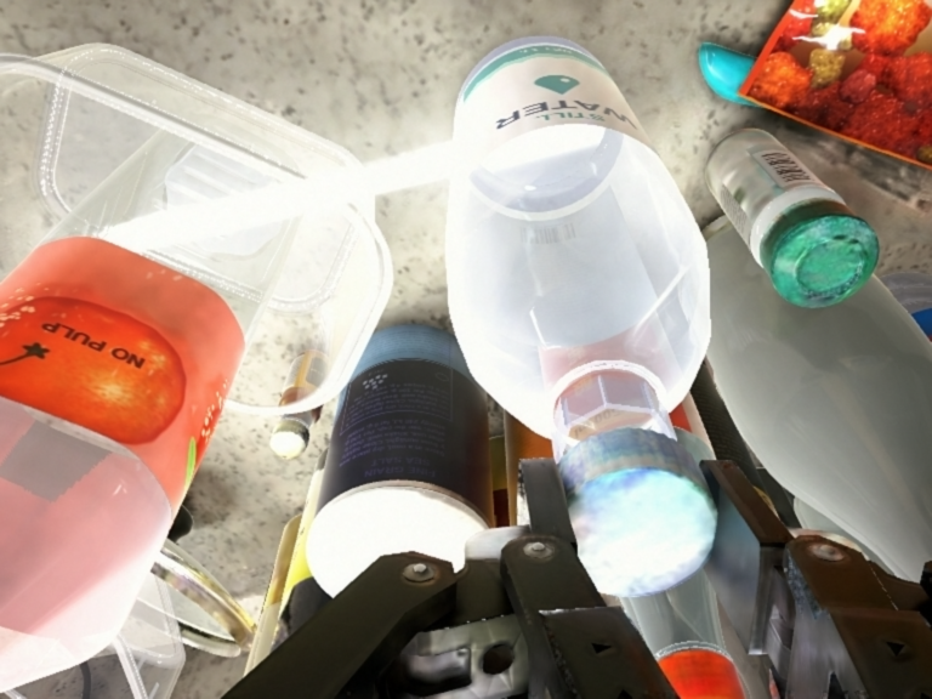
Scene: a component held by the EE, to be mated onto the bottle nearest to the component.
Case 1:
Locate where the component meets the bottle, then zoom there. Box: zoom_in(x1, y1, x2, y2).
zoom_in(470, 330, 760, 620)
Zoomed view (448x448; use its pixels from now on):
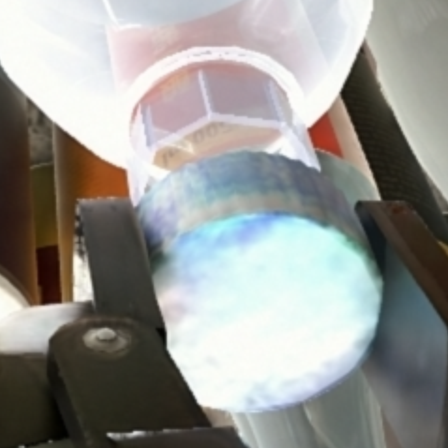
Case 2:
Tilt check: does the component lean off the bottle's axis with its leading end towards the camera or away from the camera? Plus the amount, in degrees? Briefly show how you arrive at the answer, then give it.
Leading end at x=238, y=251
10 mm back along its center line: x=251, y=298
If it were straight, that would be at x=251, y=305
The difference has a component of 6.9 px towards the camera
At about 5.42 px/mm, that's 6.9 / 5.42 = 1.3 mm
Its back end leans asin(1.3 / 10) = 7° that way, so its leading end points away from the camera
Answer: away, 7°
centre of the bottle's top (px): x=224, y=186
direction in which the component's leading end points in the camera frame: [0.01, -0.43, 0.90]
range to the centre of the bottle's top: 18.2 cm
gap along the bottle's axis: 13.8 mm
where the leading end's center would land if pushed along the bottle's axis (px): x=222, y=186
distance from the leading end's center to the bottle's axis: 0.3 mm
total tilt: 7°
